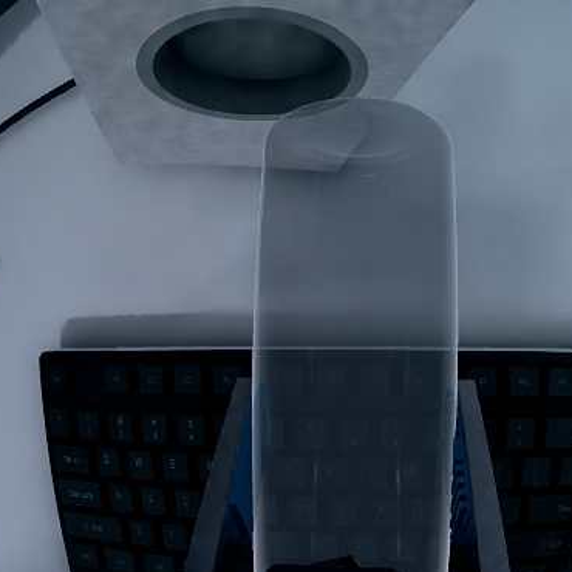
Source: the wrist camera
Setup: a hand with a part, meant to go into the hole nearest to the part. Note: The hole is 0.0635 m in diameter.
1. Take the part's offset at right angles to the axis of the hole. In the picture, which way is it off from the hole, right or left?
right

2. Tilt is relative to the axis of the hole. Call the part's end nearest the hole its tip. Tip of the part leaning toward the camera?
No

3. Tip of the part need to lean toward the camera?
Yes

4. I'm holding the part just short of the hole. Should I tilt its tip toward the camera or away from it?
Toward the camera.

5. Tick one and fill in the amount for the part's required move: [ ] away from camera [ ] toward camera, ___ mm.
Toward camera, 12 mm
